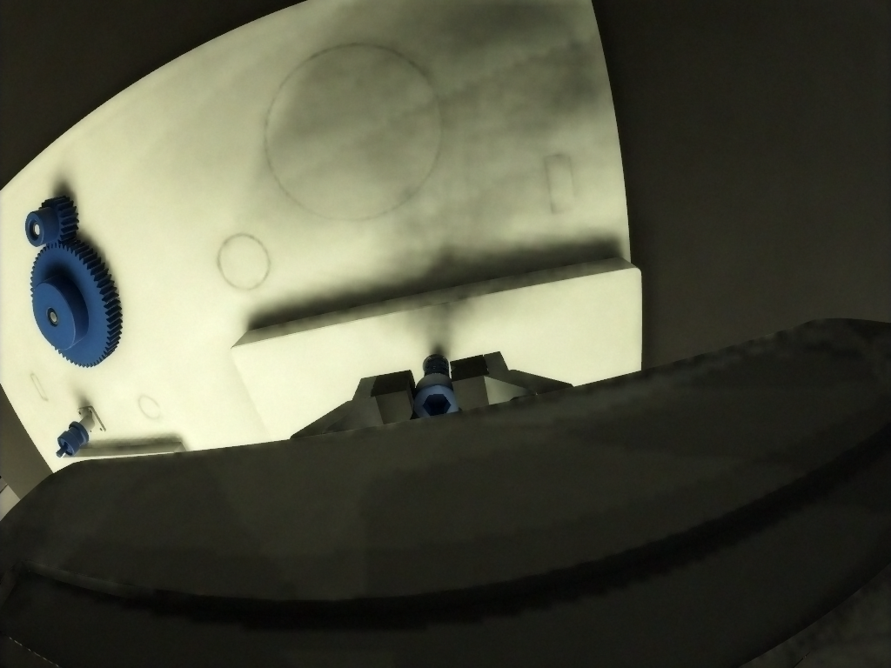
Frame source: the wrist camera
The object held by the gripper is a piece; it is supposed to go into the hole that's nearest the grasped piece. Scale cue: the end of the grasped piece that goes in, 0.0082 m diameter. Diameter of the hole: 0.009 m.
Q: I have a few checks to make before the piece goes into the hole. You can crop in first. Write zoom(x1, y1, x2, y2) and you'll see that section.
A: zoom(370, 330, 490, 450)
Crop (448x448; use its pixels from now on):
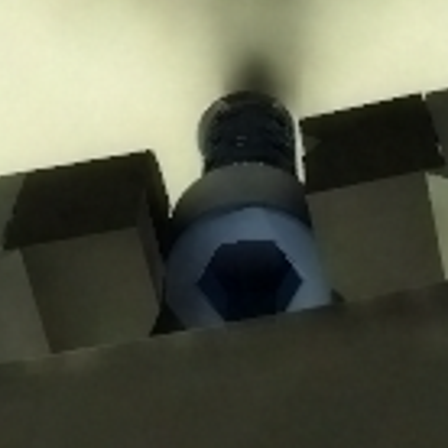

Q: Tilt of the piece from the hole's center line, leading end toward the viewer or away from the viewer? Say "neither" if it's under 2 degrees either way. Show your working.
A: If it were straight, the piece would be seen about 29° from end-on
It's seen about 22° from end-on
Its back end leans 29 - 22 = 7° toward the viewer, so its leading end points away from the viewer
Answer: away

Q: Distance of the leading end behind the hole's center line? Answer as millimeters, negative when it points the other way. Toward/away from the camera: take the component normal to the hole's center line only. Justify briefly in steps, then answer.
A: Leading end at (249, 139), hole at (246, 137)
Gap along the axis ≈ 3.6 mm
Pushed straight in, it lands at (250, 120)
Its miss has a component of 16.6 px toward the viewer
Scale that way ≈ 9.47 px/mm
Offset = 16.6 / 9.47 = 1.8 mm
Answer: -1.8
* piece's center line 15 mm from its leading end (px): (248, 208)
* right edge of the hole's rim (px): (296, 138)
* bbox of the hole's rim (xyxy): [198, 93, 295, 178]
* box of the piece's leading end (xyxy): [204, 97, 295, 181]
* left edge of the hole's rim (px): (197, 136)
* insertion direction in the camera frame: [-0.01, -0.42, 0.91]
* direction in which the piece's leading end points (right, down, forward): [-0.01, -0.30, 0.95]
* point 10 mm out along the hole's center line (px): (245, 193)
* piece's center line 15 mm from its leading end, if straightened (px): (248, 229)
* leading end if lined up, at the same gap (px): (246, 156)
